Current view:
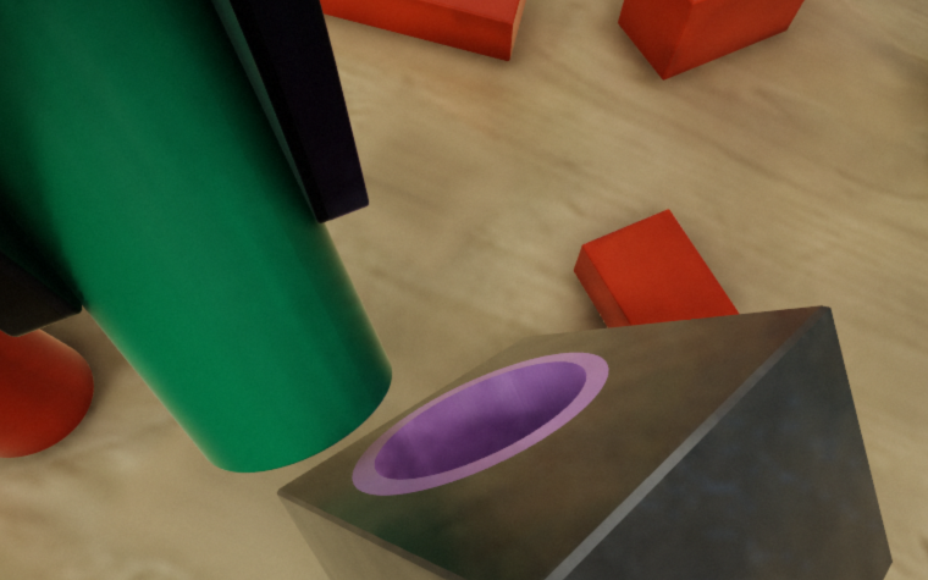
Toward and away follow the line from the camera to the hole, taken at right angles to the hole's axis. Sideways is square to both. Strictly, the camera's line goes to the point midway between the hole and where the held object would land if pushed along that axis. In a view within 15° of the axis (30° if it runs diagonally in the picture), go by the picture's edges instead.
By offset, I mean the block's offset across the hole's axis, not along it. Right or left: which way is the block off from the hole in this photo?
It's off to the left.
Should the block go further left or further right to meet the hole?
right
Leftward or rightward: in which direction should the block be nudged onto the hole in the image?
Rightward
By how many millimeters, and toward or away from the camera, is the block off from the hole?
16.9 mm away from the camera.
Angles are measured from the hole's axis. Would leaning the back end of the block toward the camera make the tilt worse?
Yes
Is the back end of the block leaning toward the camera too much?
Yes
